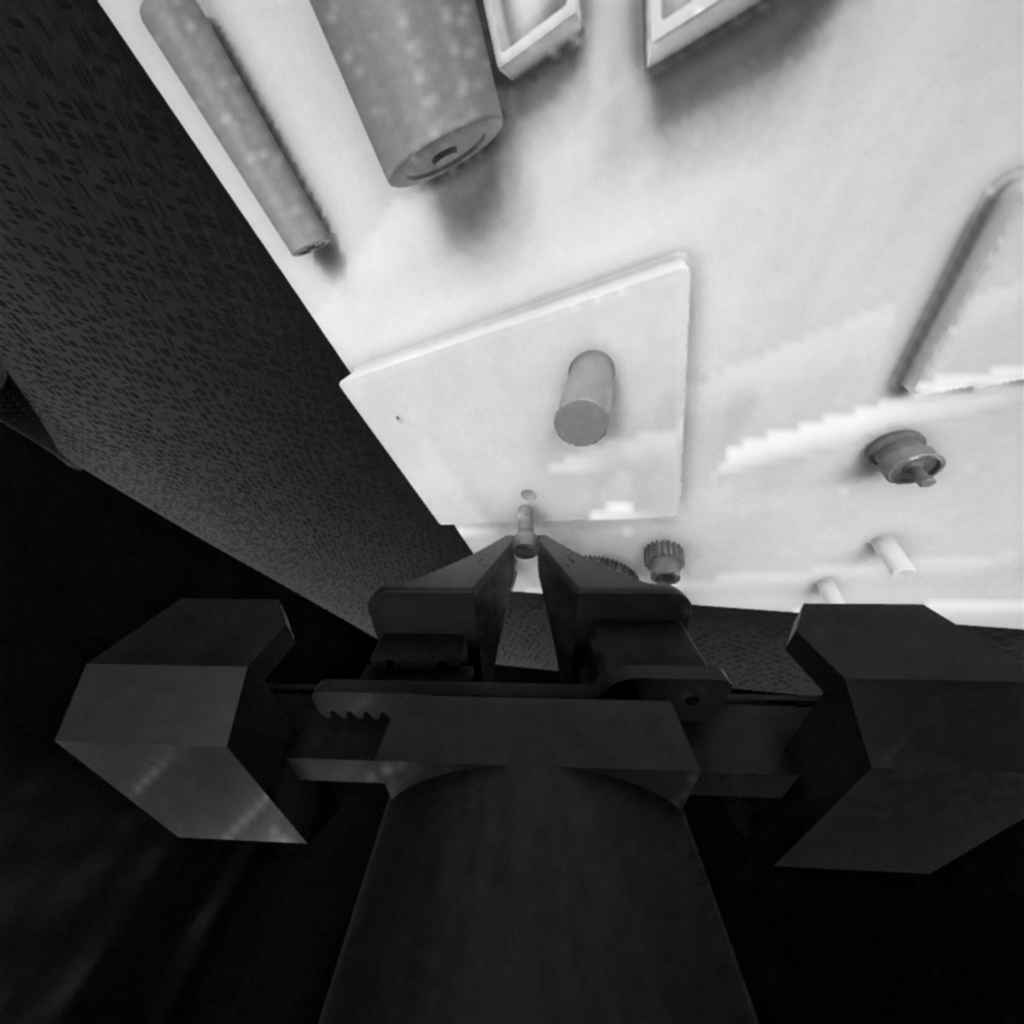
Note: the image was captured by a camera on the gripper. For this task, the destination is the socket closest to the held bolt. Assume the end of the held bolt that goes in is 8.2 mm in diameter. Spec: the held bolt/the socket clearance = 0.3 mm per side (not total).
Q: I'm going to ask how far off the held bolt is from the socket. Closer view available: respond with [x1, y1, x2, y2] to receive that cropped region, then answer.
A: [460, 470, 560, 570]
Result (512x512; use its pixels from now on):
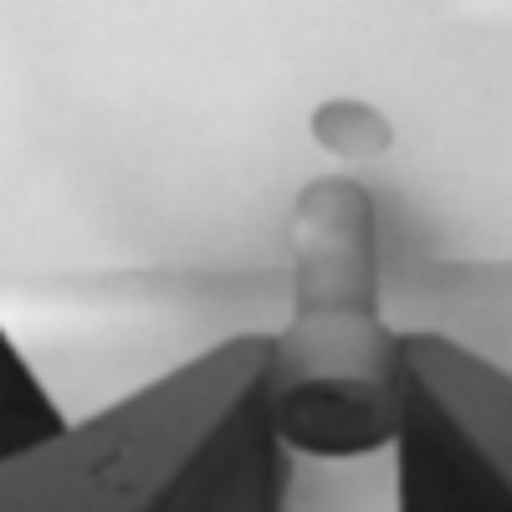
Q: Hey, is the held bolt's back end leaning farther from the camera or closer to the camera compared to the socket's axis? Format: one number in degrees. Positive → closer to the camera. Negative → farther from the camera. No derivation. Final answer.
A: 4
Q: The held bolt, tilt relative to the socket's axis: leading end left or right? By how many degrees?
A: 14 degrees left
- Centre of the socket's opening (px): (351, 131)
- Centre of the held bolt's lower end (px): (334, 202)
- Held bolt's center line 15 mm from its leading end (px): (336, 310)
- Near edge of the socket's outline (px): (360, 104)
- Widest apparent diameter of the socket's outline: 82 px
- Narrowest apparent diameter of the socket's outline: 57 px
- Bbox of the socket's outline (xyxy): [311, 101, 391, 161]
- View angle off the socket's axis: 46 degrees
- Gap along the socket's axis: 9 mm
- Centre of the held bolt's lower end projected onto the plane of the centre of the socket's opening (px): (352, 145)
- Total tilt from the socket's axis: 14 degrees
